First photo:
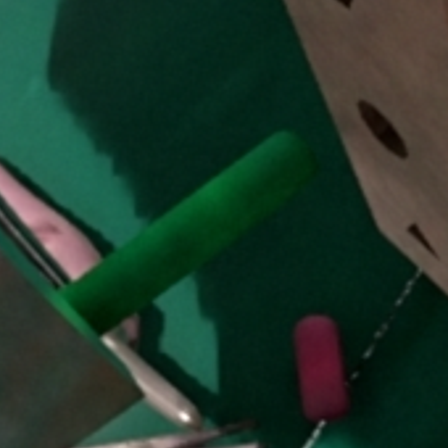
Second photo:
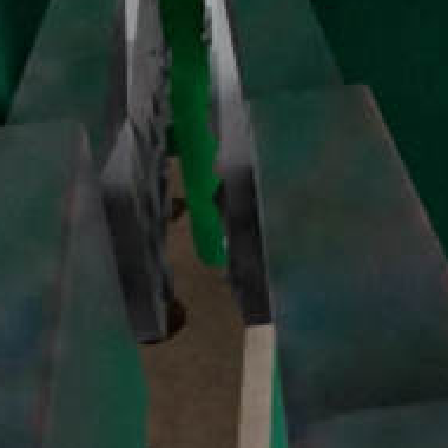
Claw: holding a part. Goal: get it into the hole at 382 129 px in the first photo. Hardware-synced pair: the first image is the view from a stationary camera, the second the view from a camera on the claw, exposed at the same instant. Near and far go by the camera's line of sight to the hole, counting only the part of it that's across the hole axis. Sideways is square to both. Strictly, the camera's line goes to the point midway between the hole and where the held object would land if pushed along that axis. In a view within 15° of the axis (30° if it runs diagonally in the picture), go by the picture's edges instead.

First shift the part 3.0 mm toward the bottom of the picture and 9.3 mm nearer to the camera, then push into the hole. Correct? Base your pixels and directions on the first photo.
Yes. It's already straight, so go ahead.
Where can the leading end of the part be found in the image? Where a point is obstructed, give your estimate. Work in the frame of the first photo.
(306, 148)
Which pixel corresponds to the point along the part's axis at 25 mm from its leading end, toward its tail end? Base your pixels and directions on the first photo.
(96, 302)
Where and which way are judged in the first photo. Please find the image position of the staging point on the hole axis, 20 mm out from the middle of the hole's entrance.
(201, 270)
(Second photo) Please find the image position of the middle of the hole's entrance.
(156, 320)
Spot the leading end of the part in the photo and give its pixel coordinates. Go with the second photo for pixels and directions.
(224, 254)
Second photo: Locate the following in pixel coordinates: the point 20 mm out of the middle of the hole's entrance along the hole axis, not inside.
(130, 188)
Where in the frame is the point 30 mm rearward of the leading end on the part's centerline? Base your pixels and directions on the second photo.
(191, 40)
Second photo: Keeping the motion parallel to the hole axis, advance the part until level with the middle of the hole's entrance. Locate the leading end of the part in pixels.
(227, 282)
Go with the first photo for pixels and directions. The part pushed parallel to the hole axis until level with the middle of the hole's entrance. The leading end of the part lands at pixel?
(343, 119)
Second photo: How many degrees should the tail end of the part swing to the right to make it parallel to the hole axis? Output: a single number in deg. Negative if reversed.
0.8
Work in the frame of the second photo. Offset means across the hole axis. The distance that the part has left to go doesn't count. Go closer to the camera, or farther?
Closer.
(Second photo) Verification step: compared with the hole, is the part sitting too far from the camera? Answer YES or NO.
YES
